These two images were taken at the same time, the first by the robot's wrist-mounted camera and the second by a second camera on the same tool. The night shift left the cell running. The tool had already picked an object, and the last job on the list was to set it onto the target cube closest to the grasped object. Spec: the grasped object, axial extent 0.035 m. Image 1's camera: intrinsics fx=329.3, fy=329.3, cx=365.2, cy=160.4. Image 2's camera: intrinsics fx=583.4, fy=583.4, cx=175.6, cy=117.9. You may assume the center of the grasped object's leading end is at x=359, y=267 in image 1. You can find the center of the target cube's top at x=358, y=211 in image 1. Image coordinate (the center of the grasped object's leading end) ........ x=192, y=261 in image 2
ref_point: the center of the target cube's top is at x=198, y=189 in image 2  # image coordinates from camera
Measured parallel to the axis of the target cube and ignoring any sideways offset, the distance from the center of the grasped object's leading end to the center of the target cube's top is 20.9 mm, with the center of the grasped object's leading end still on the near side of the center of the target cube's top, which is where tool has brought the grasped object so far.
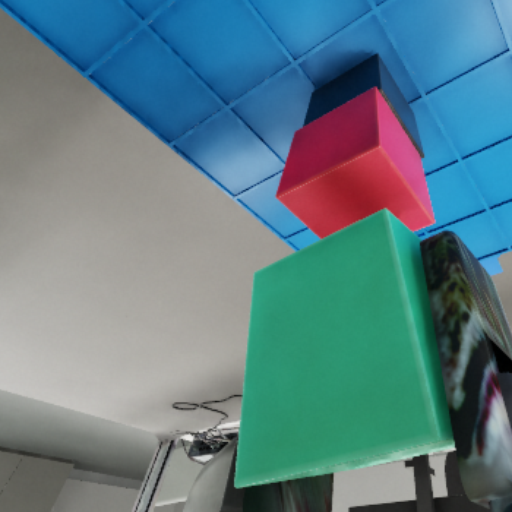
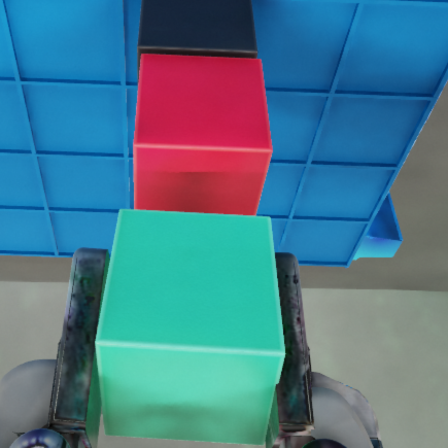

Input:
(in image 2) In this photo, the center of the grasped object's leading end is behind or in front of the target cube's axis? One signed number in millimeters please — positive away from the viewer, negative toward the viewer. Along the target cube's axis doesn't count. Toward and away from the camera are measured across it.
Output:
1.4
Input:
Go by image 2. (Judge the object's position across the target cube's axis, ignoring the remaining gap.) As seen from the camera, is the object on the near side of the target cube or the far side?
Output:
far
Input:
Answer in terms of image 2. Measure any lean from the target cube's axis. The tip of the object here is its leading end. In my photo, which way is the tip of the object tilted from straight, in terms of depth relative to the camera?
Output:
Away from the camera
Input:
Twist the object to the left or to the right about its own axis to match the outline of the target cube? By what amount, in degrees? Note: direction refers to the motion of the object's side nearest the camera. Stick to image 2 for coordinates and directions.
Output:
Right, 2°
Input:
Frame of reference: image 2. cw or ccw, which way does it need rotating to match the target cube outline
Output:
cw
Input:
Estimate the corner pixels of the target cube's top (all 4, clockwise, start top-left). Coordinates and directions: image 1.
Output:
x=273, y=197, x=380, y=143, x=437, y=223, x=342, y=260
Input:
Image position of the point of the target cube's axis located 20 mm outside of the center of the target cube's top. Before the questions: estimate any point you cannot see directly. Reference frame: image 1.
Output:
x=357, y=269
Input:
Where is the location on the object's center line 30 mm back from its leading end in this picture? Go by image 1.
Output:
x=381, y=422
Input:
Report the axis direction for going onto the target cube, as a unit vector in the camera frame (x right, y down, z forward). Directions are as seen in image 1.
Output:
[-0.01, -0.61, 0.79]
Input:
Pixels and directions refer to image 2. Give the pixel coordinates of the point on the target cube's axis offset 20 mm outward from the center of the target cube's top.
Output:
x=199, y=255
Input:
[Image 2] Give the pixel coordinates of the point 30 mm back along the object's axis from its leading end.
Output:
x=187, y=375
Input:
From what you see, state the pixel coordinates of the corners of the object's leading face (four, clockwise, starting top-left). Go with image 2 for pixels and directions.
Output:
x=119, y=207, x=270, y=215, x=255, y=309, x=124, y=301
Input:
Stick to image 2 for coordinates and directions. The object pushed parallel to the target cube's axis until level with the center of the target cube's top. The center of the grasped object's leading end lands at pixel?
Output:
x=191, y=192
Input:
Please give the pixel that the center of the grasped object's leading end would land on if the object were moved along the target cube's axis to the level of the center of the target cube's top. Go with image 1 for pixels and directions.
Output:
x=360, y=205
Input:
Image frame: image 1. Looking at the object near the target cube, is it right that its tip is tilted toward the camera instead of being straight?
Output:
Yes
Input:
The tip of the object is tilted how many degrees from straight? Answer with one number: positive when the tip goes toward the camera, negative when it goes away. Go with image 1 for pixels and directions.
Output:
+8°
